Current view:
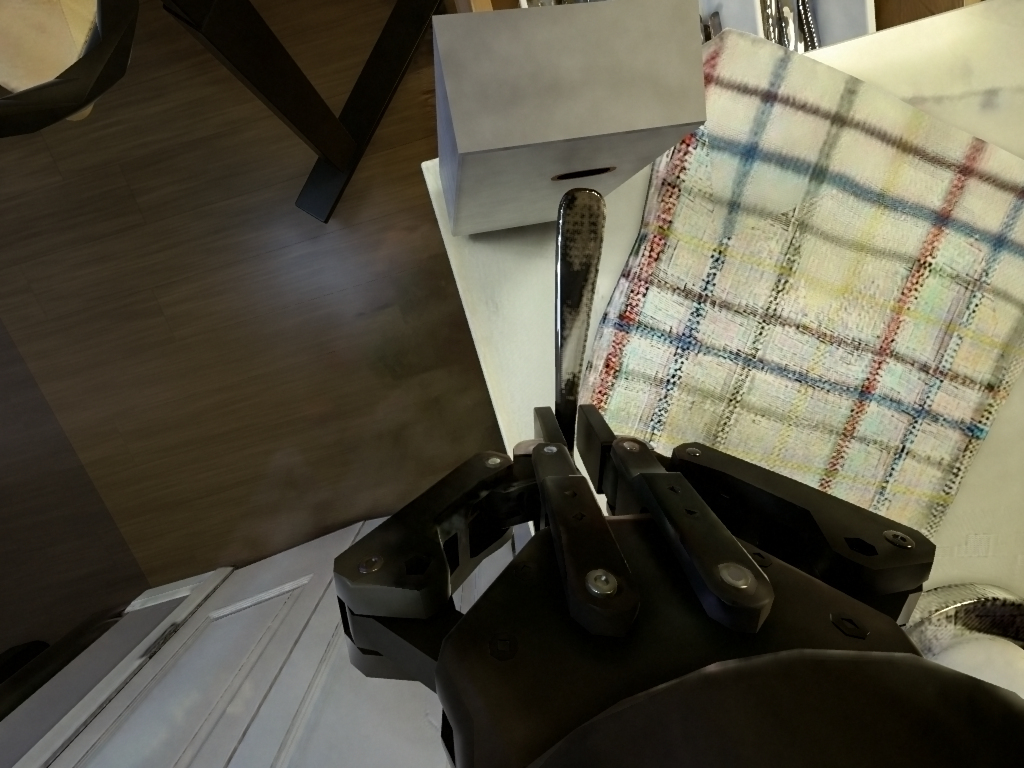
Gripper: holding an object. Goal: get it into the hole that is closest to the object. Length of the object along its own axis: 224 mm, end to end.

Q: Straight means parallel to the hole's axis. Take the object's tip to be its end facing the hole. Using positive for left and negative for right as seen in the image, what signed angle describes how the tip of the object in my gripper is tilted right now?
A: -13°

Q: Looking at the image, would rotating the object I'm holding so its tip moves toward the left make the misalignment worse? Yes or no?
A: No

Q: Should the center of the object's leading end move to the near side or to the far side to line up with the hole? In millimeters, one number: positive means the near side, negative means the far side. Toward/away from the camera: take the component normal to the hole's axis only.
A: -1.8

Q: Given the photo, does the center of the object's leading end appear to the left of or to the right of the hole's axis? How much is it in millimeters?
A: 0.3 mm left

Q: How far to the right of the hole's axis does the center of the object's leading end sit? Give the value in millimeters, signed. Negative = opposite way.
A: -0.3

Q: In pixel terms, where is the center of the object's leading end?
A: (584, 187)

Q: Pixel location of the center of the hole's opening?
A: (583, 173)

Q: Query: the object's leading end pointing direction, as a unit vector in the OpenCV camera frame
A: [0.05, -0.96, -0.26]

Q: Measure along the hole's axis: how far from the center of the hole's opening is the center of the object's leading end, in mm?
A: 5.3 mm

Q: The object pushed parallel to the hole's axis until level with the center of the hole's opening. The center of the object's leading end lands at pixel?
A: (582, 172)

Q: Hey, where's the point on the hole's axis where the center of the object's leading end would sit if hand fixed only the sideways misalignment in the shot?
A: (585, 188)
